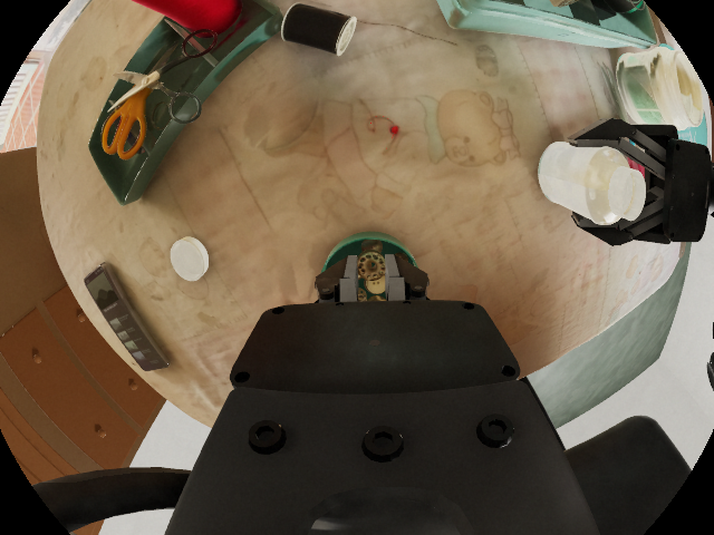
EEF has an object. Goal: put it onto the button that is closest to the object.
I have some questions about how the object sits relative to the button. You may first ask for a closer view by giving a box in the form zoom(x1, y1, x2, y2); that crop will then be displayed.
zoom(300, 200, 420, 320)
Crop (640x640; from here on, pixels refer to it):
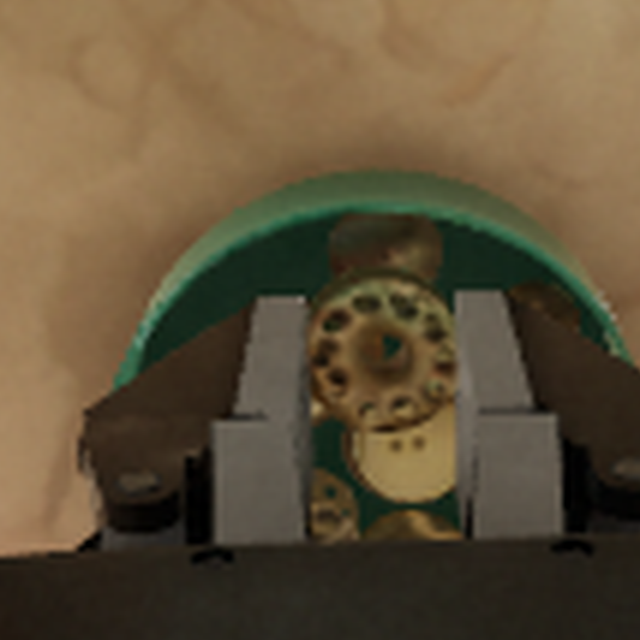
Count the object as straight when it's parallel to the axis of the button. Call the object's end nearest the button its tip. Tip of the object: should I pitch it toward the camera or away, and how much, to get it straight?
Toward, 9°
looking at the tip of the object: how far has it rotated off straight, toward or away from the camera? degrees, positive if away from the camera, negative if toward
+9°
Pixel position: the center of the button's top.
(385, 255)
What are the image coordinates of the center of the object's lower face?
(379, 338)
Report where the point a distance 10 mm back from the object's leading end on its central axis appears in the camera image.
(380, 357)
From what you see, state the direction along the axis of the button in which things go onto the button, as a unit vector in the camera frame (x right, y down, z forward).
[0.02, -0.41, 0.91]
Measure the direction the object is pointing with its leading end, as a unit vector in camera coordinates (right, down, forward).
[0.04, -0.26, 0.96]
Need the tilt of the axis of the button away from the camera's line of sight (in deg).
20
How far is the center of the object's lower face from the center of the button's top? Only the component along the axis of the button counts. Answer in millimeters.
Unclear from this far: about 27 to 51 mm. A closer look would settle it.
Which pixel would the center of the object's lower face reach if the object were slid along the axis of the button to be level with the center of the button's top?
(372, 252)
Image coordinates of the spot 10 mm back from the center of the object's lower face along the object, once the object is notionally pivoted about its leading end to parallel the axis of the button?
(381, 369)
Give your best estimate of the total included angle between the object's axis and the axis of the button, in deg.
9
